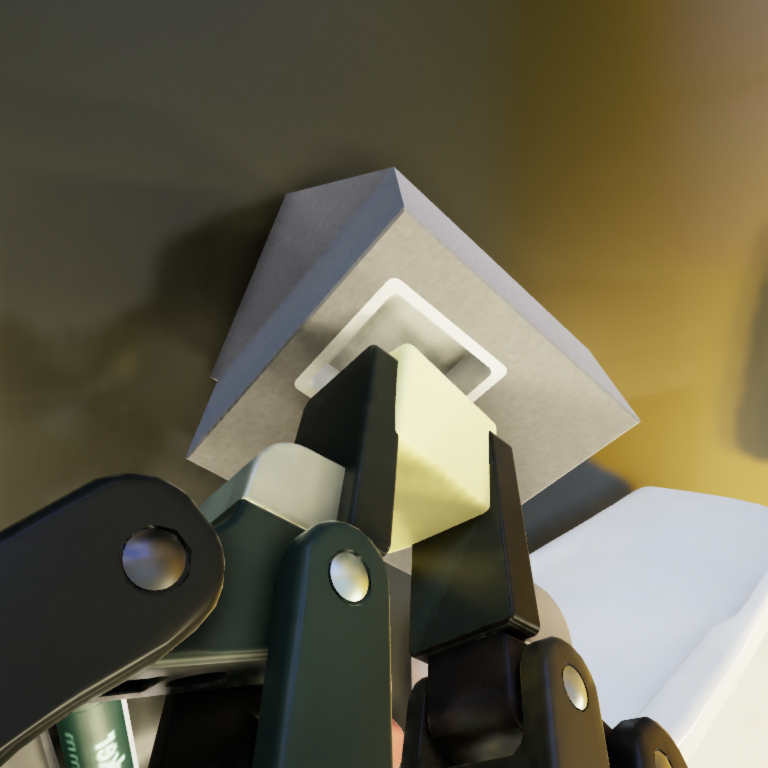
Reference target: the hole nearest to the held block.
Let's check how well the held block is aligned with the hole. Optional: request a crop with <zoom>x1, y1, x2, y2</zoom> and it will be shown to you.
<zoom>270, 200, 580, 510</zoom>
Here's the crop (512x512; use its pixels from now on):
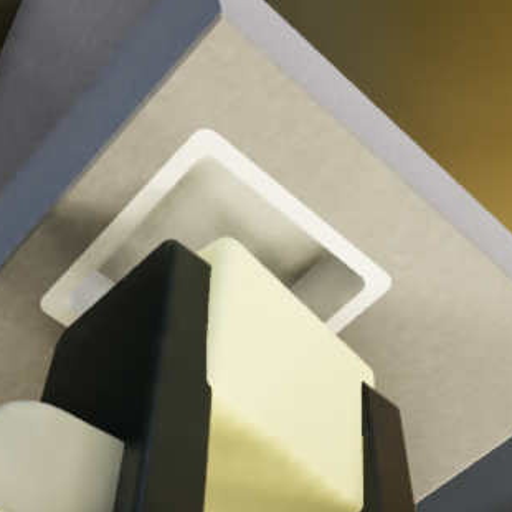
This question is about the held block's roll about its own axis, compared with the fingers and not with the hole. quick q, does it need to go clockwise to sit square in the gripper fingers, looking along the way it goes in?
no
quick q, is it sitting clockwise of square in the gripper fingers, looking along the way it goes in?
yes
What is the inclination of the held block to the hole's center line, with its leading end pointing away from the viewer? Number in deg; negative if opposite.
-9
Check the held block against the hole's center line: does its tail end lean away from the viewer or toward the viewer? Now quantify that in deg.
9° away
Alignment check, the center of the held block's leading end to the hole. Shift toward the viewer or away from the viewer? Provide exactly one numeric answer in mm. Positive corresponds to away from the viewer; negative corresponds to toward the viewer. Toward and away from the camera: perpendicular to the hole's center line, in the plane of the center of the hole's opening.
-2.9
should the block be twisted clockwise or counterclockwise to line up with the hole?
counterclockwise
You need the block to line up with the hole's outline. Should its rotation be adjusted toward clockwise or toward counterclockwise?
It should be adjusted toward counterclockwise.
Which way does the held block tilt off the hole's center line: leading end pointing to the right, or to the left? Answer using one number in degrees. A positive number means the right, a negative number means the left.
11
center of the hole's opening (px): (215, 293)
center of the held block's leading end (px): (219, 349)
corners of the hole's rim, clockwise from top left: (206, 150), (370, 283), (223, 410), (61, 304)
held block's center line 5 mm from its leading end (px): (215, 380)
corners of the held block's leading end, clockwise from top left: (64, 329), (229, 227), (378, 370), (211, 442)
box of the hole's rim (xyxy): [61, 150, 370, 410]
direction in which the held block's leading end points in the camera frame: [0.13, -0.70, 0.70]
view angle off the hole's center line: 34°
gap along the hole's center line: 8.0 mm
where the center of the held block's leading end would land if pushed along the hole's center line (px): (215, 312)
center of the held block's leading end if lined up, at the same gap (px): (220, 330)
